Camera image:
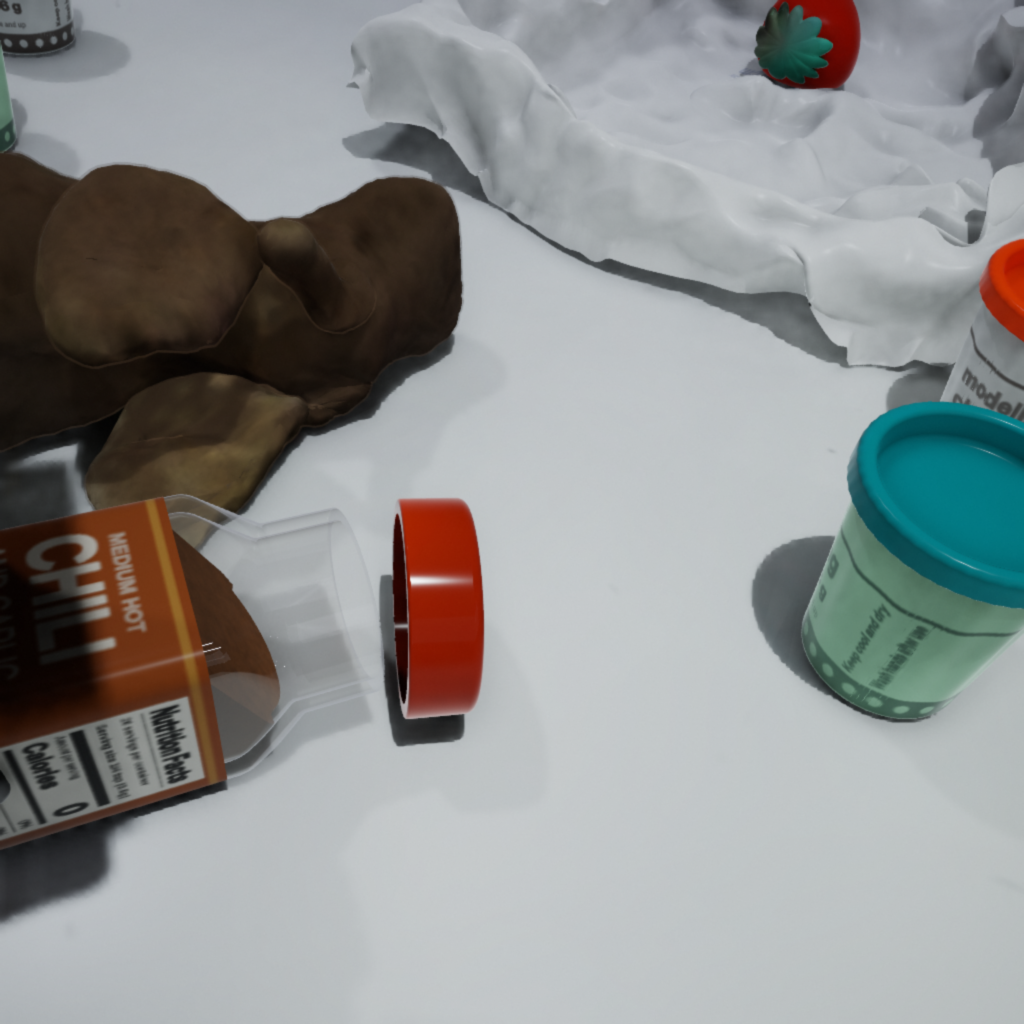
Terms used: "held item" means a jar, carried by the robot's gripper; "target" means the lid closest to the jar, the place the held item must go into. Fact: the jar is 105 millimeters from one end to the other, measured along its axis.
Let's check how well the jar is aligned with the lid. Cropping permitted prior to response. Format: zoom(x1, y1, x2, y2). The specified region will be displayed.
zoom(0, 340, 600, 940)
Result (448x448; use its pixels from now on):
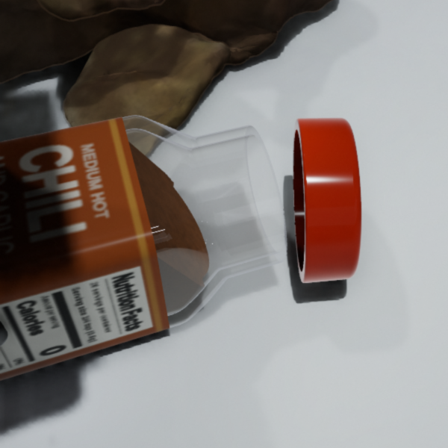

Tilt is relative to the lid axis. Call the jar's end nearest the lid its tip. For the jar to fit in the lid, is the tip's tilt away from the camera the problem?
Yes

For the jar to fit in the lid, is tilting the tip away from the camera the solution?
No

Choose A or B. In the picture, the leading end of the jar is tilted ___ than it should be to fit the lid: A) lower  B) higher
B

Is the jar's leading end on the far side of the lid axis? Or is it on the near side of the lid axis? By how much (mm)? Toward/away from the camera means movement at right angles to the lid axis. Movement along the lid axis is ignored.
Hard to tell from this view: somewhere between 12.0 mm to the near side and 7.0 mm to the far side. I'd look again from closer, or from another side.

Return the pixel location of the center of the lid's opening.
(299, 199)

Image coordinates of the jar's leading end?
(265, 193)

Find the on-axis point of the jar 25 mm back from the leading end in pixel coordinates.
(170, 217)

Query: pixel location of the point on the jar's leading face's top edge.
(248, 124)

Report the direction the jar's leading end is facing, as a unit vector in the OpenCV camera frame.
[0.91, -0.22, 0.35]

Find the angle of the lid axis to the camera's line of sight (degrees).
87

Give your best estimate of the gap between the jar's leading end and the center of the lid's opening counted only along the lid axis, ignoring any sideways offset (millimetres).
8.9

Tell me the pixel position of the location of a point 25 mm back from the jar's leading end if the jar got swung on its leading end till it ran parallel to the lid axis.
(168, 198)

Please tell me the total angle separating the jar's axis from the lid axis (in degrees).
15
